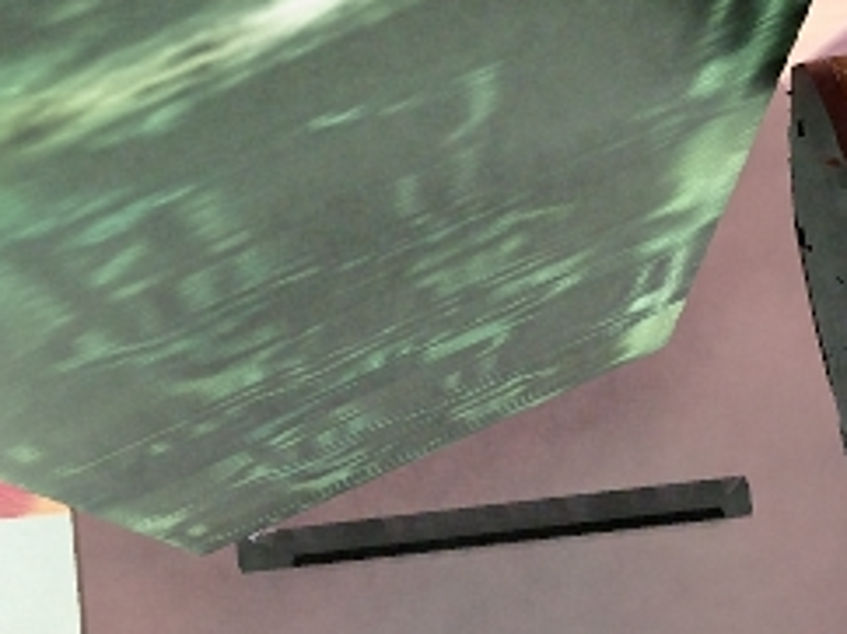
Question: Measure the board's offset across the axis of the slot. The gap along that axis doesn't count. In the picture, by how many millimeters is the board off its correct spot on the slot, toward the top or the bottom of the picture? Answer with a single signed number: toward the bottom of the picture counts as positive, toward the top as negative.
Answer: -5.7 mm
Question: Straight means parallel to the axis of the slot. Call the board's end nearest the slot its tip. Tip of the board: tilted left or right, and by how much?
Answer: Left by 2°
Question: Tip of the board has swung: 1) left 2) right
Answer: 1
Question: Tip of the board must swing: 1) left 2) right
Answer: 2
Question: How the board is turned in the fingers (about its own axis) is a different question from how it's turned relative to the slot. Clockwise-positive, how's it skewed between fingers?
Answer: -18°
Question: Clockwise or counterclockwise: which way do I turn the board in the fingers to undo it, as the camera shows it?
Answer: clockwise
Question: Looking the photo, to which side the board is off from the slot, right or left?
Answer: Left
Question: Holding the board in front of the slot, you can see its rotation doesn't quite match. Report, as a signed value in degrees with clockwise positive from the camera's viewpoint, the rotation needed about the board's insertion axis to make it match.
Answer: +18 degrees
